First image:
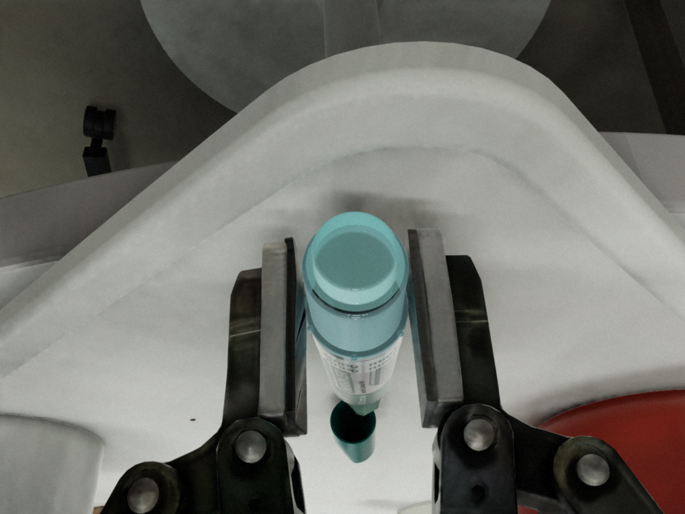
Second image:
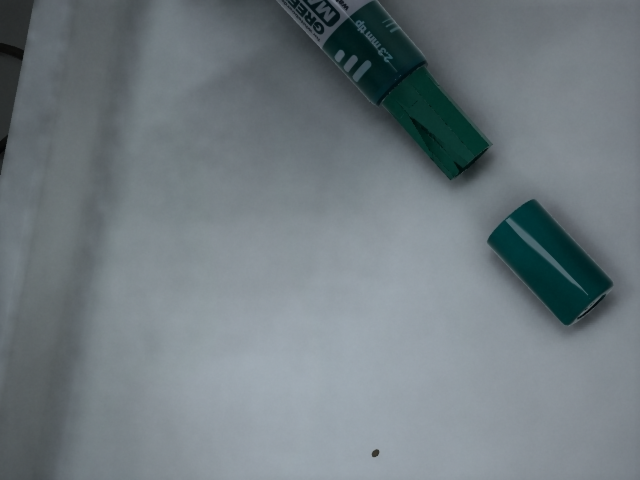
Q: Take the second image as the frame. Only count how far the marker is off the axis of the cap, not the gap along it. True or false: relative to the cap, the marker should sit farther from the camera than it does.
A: False

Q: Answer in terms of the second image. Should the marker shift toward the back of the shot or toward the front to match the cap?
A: Toward the front

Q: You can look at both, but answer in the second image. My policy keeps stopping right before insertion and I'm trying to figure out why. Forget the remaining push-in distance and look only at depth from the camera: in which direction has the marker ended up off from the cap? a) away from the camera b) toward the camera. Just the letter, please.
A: a

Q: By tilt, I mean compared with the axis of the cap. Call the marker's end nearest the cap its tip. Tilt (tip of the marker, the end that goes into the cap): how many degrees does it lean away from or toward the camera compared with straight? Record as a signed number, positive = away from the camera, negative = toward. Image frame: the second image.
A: 9°

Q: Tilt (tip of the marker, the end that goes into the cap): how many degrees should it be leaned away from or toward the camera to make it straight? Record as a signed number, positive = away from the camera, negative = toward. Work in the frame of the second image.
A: -9°

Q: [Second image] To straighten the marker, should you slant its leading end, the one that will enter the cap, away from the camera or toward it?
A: toward

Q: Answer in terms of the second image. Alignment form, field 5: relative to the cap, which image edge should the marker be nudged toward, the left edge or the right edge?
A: Left edge
